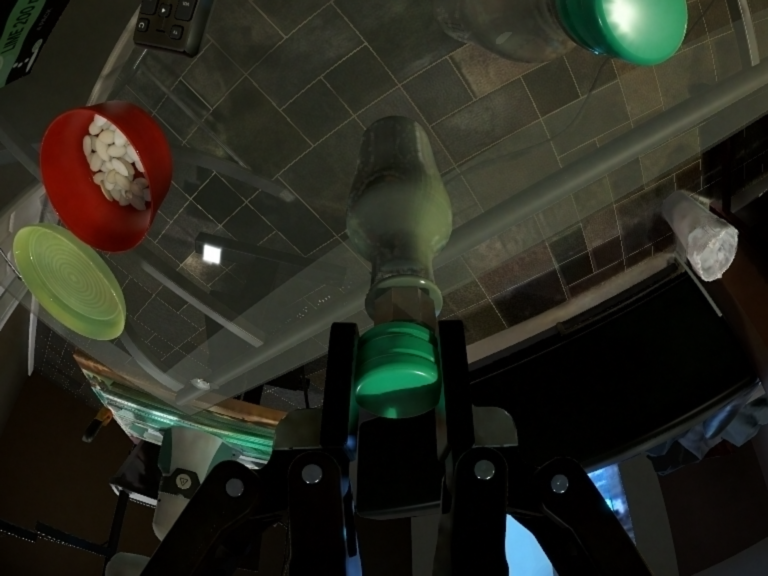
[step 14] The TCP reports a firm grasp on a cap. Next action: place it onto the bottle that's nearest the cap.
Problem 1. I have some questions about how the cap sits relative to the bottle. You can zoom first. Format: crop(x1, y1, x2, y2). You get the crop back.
crop(320, 290, 460, 430)
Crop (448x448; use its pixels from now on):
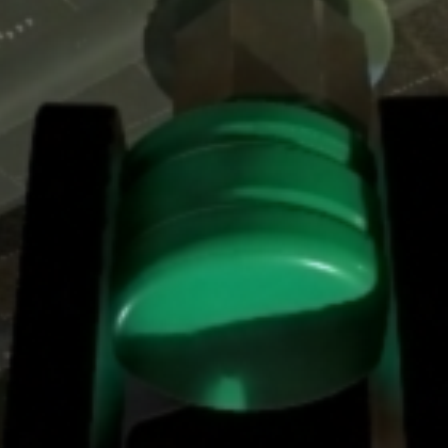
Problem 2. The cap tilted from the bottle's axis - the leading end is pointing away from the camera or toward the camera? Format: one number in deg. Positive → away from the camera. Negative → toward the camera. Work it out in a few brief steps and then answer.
If it were straight, the cap would be seen about 54° from end-on
It's seen about 49° from end-on
Its tail end leans 54 - 49 = 5° toward the camera, so its leading end points away from the camera
=> 5
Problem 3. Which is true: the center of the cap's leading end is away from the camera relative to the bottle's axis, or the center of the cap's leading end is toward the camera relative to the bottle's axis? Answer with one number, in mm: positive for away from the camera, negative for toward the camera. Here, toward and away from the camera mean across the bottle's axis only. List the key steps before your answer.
Leading end at [248, 196], bottle at [273, 160]
Gap along the axis ≈ 4.1 mm
Pushed straight on, it lands at [247, 162]
Its miss has a component of 1.6 px away from the camera
Scale that way ≈ 6.27 px/mm
Offset = 1.6 / 6.27 = 0.3 mm
=> 0.3
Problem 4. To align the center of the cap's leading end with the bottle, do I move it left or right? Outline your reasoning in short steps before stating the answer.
Leading end at [248, 196], bottle at [273, 160]
Gap along the axis ≈ 4.1 mm
Pushed straight on, it lands at [247, 162]
Its miss has a component of 25.7 px left
Scale that way ≈ 10.33 px/mm
Offset = 25.7 / 10.33 = 2.5 mm
=> right
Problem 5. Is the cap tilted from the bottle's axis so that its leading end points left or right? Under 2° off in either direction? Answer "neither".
neither
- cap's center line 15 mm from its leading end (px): [251, 326]
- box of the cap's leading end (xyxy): [112, 98, 384, 278]
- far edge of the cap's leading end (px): [252, 278]
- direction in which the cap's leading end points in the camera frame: [0.01, -0.62, 0.78]
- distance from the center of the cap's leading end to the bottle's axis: 2.5 mm
